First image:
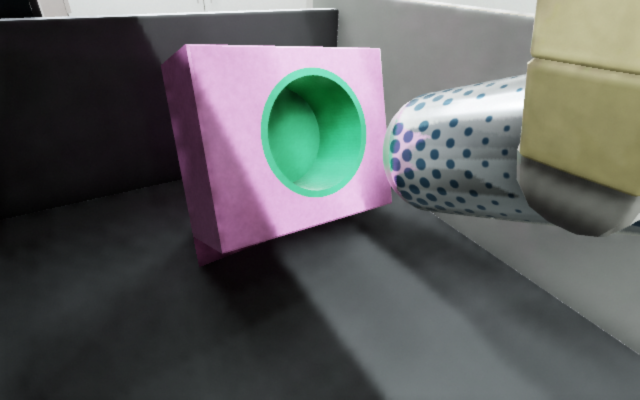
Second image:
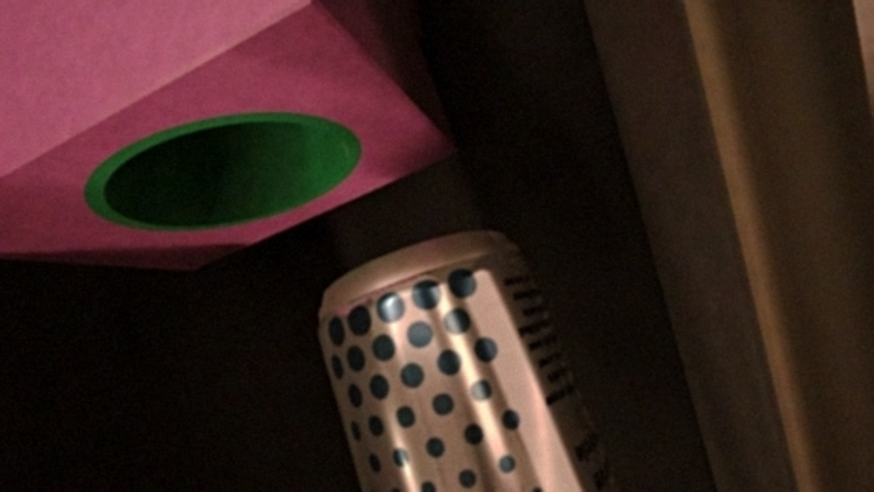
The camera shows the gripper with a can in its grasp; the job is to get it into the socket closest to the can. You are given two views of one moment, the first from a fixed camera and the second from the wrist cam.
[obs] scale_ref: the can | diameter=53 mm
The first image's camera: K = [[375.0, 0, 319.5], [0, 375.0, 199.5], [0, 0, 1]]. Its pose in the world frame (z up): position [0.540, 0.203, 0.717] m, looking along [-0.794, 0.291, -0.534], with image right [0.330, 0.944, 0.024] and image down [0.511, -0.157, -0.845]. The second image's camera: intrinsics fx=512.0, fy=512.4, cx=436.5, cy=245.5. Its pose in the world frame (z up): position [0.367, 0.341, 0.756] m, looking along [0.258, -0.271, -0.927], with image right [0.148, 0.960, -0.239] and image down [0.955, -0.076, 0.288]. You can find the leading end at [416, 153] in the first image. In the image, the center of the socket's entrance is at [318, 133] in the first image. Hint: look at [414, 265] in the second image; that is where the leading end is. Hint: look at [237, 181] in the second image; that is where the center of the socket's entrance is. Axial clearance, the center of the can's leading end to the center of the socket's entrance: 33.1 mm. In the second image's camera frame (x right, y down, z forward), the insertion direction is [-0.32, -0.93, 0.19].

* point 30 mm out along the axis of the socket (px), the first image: [358, 130]
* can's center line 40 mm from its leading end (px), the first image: [497, 150]
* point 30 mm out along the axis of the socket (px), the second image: [269, 297]
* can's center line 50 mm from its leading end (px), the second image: [485, 474]
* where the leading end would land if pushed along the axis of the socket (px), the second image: [374, 145]
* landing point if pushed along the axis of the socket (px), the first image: [368, 153]
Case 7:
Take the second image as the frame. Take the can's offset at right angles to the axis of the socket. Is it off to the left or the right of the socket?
right
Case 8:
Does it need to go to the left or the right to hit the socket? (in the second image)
left
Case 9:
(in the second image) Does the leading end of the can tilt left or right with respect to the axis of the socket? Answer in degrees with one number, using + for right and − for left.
0.1
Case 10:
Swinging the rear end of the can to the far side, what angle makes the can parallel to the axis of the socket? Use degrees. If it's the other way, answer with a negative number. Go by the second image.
1.5
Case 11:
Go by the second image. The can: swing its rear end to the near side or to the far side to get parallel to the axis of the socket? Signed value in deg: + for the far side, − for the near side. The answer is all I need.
1.5
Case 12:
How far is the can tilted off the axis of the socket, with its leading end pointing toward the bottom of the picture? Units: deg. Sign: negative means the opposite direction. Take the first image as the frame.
1.4
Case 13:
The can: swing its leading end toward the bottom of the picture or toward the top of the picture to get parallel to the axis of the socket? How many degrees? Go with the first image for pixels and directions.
up, 1.4 deg
